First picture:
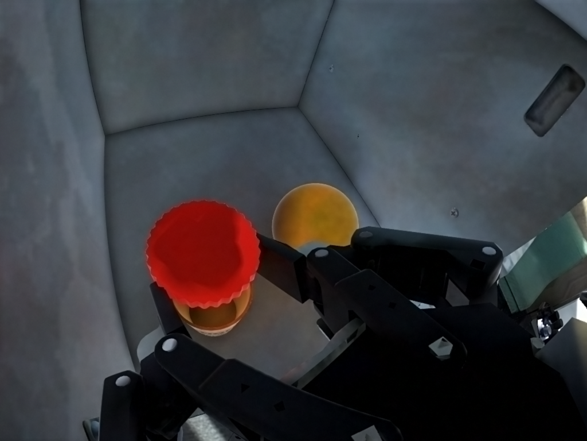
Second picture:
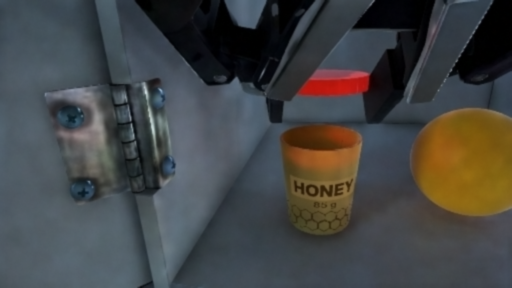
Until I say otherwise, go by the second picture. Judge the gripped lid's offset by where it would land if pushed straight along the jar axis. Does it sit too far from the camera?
Yes.

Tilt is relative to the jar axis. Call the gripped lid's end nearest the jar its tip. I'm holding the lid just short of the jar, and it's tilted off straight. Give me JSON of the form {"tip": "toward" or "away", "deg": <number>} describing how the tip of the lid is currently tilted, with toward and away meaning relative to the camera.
{"tip": "toward", "deg": 2}

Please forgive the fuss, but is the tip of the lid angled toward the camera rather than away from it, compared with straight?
Yes

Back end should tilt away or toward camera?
toward
